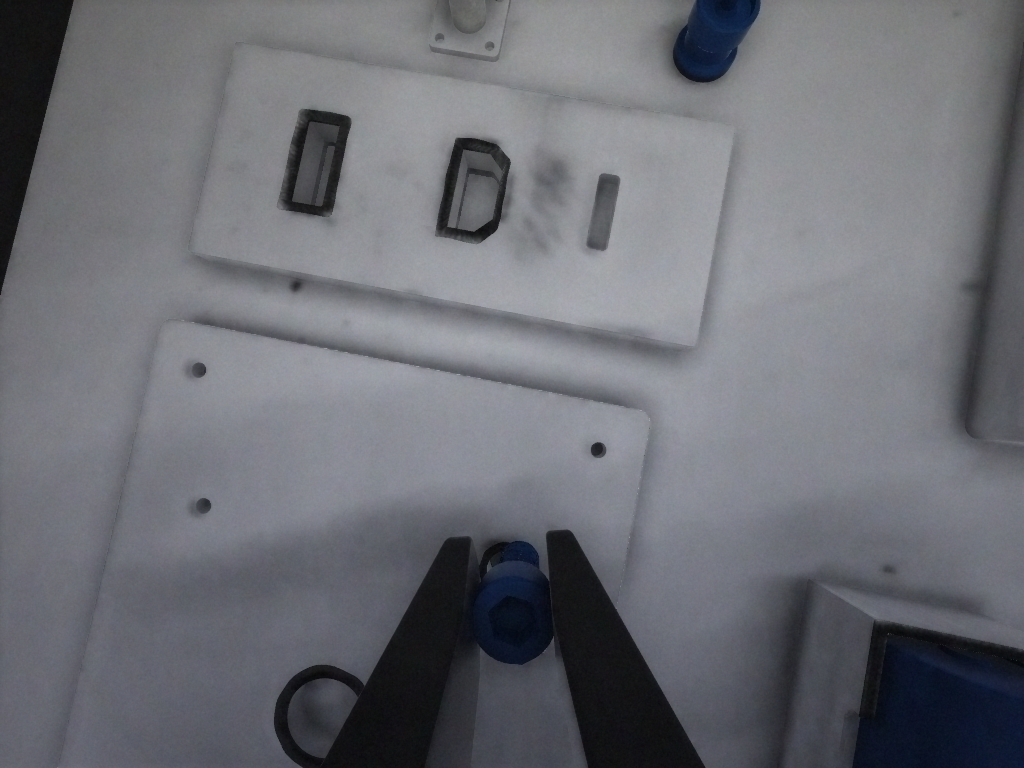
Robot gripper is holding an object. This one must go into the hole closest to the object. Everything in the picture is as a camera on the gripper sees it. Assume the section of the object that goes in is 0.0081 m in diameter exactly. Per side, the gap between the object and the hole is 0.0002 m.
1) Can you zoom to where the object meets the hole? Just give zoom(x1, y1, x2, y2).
zoom(440, 450, 610, 620)
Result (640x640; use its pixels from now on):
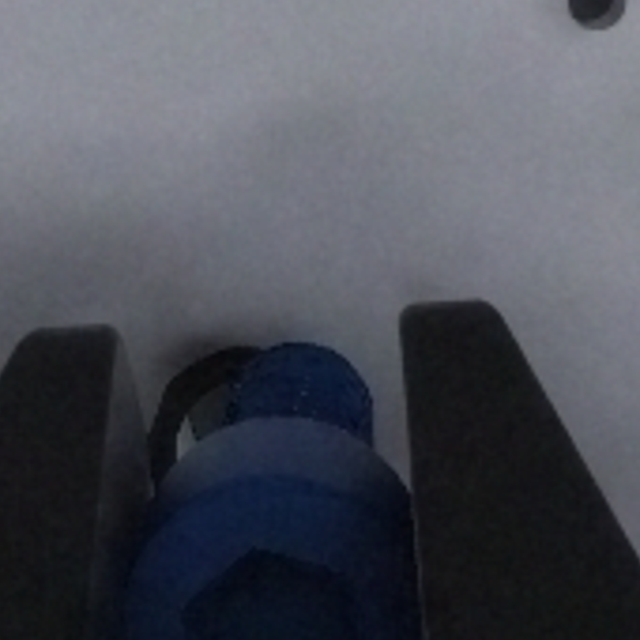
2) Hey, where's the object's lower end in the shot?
(299, 414)
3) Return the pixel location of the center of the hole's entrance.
(252, 457)
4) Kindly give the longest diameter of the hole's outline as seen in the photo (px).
157 px
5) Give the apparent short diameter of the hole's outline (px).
151 px
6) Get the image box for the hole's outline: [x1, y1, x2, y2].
[175, 379, 328, 535]
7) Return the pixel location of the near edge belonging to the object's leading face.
(306, 338)
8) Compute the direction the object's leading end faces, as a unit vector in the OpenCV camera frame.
[0.05, 0.06, 1.00]
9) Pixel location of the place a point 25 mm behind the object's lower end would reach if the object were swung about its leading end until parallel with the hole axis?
(289, 616)
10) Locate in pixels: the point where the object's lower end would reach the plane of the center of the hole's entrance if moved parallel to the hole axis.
(300, 399)
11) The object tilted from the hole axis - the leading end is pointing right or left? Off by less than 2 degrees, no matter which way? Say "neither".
neither
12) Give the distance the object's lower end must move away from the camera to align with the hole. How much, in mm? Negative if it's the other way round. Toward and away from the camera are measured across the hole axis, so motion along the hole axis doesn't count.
3
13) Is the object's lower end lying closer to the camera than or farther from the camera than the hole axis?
closer
